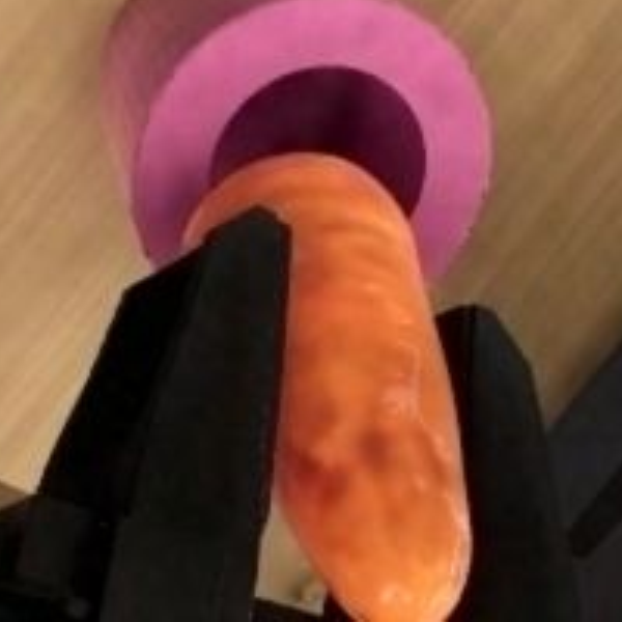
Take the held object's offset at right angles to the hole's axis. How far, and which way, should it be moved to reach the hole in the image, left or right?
8.5 mm right

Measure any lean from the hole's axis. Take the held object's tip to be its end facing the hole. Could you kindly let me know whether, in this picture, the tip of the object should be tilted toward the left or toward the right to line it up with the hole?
The tip should be tilted toward the left.

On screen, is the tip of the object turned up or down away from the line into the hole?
up

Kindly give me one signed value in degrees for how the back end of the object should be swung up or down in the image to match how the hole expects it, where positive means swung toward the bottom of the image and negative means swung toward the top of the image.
-10°

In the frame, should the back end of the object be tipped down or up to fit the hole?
up

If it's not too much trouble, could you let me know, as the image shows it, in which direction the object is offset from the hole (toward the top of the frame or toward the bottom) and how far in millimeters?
Toward the bottom of the frame, 4.4 mm
